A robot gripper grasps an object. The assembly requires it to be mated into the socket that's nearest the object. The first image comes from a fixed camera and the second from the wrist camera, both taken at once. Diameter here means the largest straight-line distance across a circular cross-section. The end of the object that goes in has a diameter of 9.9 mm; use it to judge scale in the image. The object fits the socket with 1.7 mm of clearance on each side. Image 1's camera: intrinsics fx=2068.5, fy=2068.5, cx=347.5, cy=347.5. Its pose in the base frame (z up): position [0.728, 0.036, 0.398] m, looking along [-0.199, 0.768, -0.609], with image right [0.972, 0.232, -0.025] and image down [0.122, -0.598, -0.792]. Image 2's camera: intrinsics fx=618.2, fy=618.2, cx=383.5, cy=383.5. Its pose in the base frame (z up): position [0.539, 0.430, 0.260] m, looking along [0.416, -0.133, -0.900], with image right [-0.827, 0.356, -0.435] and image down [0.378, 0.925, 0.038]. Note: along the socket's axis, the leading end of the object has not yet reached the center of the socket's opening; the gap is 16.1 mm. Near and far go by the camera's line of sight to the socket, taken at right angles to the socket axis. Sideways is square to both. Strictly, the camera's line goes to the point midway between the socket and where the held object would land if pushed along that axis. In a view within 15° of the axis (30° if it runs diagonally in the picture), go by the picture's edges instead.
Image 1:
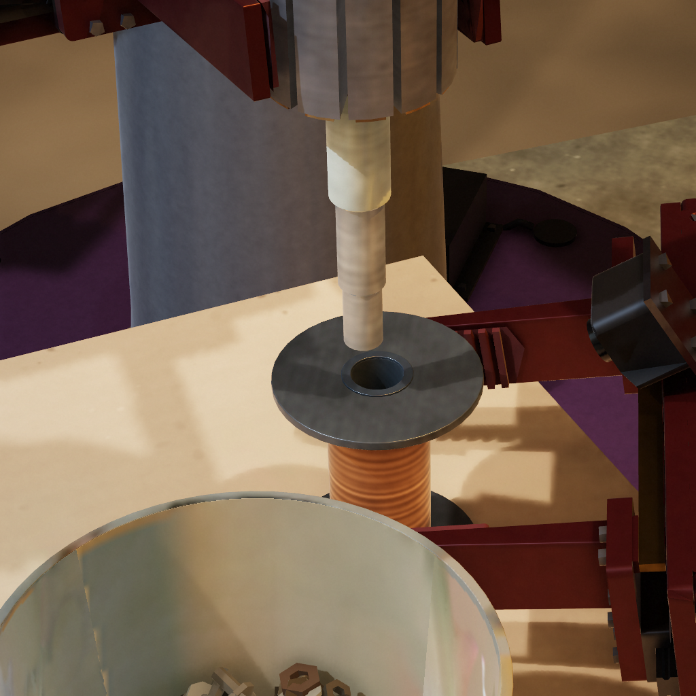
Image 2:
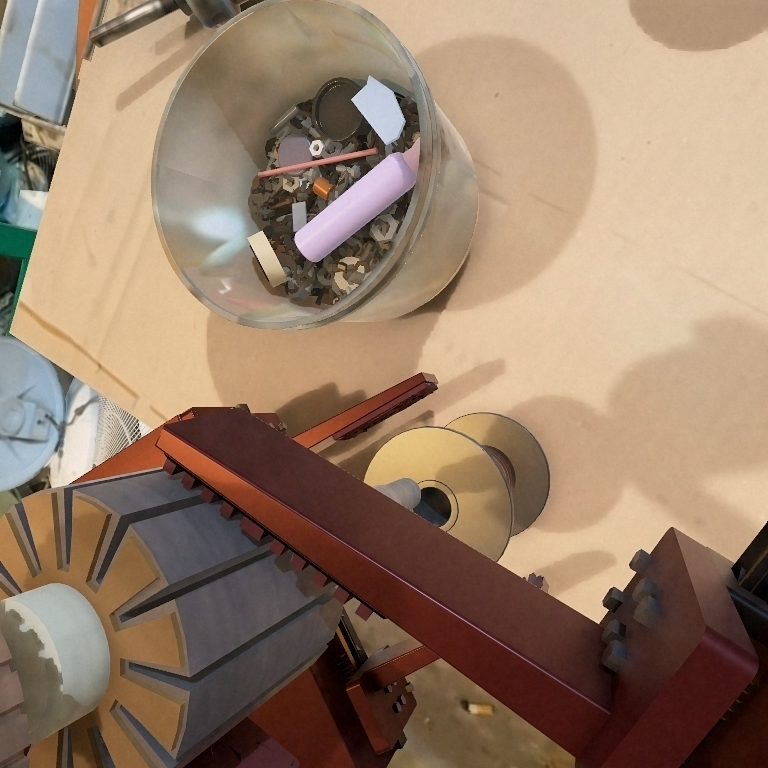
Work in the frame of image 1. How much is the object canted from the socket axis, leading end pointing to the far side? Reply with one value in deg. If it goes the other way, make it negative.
1
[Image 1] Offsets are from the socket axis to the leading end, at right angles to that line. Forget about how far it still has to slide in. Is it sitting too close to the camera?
Yes
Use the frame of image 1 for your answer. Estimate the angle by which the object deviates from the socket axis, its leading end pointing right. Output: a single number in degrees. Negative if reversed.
0
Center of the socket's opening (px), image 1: [377, 372]
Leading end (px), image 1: [363, 341]
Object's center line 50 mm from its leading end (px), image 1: [359, 176]
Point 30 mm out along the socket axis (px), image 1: [375, 279]
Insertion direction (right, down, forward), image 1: [0.03, 0.79, 0.61]
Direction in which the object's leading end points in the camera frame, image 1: [0.02, 0.78, 0.62]
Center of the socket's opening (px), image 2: [431, 507]
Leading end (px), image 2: [407, 492]
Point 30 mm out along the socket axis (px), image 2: [395, 529]
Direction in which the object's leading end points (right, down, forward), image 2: [0.44, -0.03, 0.90]
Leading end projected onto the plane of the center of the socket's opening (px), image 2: [426, 483]
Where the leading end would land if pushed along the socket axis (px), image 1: [364, 391]
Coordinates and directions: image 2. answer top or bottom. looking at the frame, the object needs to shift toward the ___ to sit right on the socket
bottom
